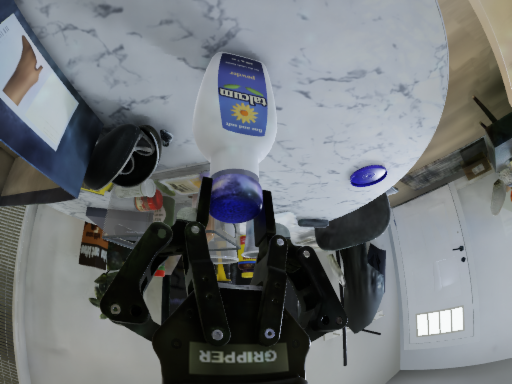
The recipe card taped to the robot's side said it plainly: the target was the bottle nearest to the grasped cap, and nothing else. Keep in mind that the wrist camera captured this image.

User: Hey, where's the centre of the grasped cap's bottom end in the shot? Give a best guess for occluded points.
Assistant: (234, 191)
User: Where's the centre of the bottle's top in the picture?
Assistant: (234, 181)
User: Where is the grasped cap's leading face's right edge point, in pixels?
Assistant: (262, 192)
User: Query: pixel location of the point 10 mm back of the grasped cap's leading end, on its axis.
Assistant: (234, 203)
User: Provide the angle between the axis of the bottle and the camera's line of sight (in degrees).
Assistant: 62 deg
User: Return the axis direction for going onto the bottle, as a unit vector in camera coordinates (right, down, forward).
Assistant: [-0.04, -0.91, 0.42]
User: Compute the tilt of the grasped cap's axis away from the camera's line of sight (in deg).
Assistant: 51 deg
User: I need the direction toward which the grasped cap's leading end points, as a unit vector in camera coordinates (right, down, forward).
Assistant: [-0.04, -0.78, 0.62]
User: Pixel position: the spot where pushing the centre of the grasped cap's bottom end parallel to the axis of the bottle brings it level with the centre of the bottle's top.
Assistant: (234, 183)
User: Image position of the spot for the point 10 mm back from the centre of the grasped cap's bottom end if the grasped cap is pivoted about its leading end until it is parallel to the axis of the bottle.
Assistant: (234, 204)
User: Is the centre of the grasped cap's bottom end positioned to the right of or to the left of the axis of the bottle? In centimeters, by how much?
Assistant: Right, 0.03 cm
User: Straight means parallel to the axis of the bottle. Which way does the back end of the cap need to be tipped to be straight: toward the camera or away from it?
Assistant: The back end needs to be tipped away from the camera.
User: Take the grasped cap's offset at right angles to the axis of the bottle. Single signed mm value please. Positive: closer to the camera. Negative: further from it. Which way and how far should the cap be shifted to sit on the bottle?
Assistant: 3.3
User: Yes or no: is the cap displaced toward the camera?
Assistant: No
